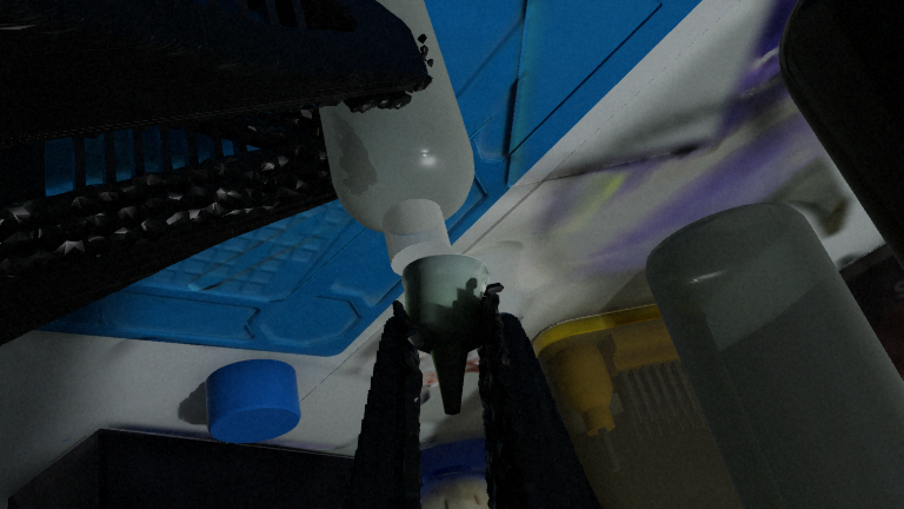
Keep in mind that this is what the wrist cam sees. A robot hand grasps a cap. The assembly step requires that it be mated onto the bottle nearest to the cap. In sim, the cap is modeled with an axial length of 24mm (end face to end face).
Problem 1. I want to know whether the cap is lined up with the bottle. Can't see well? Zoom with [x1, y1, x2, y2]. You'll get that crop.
[200, 189, 520, 509]
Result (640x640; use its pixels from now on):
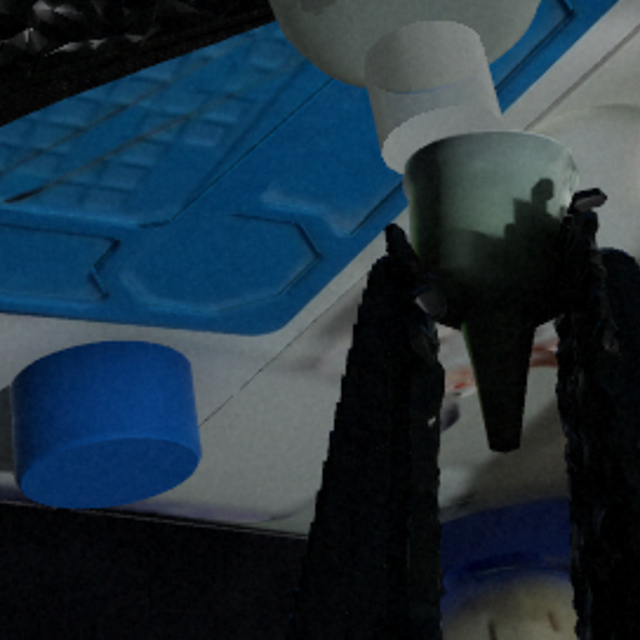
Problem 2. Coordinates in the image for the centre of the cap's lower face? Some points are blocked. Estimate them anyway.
[490, 169]
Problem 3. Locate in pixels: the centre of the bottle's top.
[443, 143]
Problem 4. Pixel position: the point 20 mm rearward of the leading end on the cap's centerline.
[503, 399]
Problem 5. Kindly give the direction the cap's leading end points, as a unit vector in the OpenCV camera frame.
[-0.06, -0.89, 0.45]
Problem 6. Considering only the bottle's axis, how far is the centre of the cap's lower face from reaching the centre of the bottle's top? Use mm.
3.9 mm
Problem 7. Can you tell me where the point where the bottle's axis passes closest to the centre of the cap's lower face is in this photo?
[452, 180]
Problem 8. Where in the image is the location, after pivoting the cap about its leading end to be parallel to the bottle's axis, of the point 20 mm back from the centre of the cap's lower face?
[546, 384]
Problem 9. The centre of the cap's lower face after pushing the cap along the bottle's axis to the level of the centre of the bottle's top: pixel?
[480, 131]
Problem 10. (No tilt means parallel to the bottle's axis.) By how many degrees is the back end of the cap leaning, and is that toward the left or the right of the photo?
10°, toward the left.
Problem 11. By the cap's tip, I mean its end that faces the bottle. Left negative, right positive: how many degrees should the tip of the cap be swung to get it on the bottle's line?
-10°
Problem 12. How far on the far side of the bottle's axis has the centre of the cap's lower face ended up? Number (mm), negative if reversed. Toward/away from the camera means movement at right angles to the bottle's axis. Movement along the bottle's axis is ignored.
-0.3
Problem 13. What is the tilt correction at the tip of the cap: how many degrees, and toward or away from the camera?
5° away from the camera
